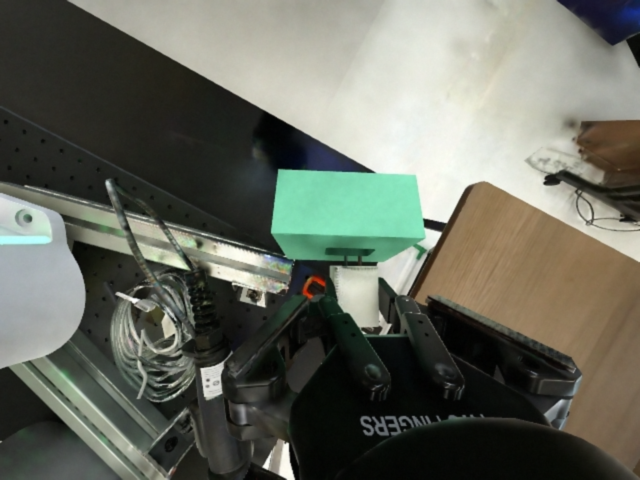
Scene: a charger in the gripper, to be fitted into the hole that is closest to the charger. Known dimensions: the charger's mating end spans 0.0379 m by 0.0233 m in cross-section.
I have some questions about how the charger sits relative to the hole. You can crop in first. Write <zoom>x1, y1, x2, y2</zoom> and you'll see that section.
<zoom>290, 240, 410, 360</zoom>
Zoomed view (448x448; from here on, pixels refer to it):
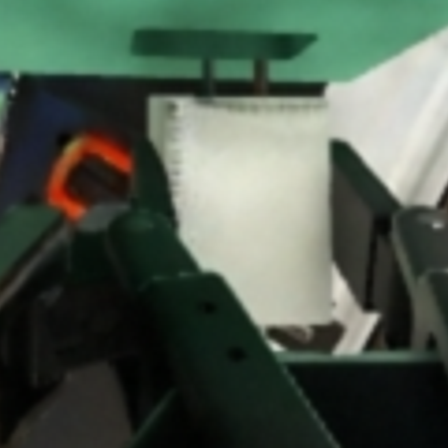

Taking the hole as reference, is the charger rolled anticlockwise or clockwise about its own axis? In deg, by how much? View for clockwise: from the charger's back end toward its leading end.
clockwise, 7°

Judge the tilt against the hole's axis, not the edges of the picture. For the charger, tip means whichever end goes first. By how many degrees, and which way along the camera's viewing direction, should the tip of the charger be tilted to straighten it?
11° away from the camera

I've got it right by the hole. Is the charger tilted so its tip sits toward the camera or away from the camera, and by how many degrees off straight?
Tip toward the camera, 11°

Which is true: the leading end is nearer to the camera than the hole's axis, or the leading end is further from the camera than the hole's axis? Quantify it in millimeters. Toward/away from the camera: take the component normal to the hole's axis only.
Unclear from this view: probably between 15.0 mm nearer and 0.0 mm. A closer look or another angle would help.

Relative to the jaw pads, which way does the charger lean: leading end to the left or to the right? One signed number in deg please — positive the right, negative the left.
0

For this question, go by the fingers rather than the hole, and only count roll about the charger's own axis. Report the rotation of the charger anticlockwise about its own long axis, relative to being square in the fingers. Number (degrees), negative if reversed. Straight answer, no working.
-6

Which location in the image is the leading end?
[234, 58]

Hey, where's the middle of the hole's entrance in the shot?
[218, 45]

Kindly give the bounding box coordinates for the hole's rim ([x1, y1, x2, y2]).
[128, 27, 323, 61]

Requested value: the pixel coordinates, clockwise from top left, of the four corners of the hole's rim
[134, 27], [323, 33], [290, 61], [128, 56]

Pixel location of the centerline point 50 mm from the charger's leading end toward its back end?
[237, 281]

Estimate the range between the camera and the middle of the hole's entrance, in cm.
16.8 cm

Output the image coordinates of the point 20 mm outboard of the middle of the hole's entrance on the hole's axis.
[220, 130]

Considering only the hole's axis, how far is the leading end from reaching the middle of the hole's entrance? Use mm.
3.6 mm

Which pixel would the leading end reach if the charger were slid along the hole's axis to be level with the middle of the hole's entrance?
[234, 43]

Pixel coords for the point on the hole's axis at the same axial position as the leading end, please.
[218, 60]

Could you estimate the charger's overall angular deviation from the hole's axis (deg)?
11°
